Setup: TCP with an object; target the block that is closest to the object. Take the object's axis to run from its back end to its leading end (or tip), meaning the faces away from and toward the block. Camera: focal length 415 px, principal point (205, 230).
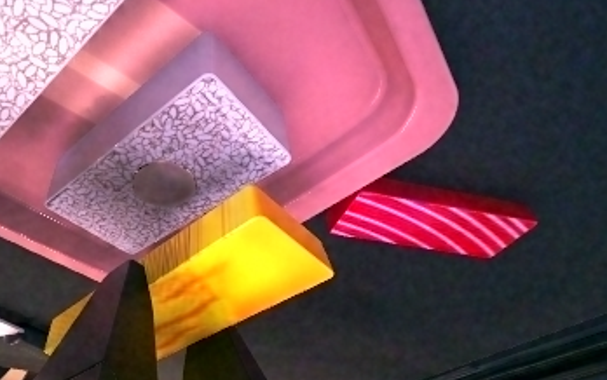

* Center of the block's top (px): (161, 186)
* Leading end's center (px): (171, 284)
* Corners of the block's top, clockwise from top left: (38, 206), (209, 69), (298, 163), (131, 258)
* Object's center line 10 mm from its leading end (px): (169, 318)
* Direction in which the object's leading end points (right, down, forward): [0.00, -0.73, 0.68]
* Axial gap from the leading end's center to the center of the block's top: 29.7 mm
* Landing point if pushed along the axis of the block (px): (176, 200)

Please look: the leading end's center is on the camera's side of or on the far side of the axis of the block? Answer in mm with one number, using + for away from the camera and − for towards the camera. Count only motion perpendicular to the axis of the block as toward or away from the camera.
5.6

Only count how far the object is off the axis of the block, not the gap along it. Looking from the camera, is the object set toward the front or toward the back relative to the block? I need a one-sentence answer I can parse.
It is set toward the back.

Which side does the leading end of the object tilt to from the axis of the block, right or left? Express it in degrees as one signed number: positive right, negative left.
0.7

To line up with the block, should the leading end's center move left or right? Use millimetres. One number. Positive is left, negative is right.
4.7

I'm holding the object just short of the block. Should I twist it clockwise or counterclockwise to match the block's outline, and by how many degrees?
Clockwise, 3.0 degrees.

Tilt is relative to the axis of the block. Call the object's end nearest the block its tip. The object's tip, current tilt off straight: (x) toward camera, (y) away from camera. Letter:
y

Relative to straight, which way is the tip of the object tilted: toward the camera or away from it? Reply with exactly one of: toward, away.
away
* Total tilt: 4.7°
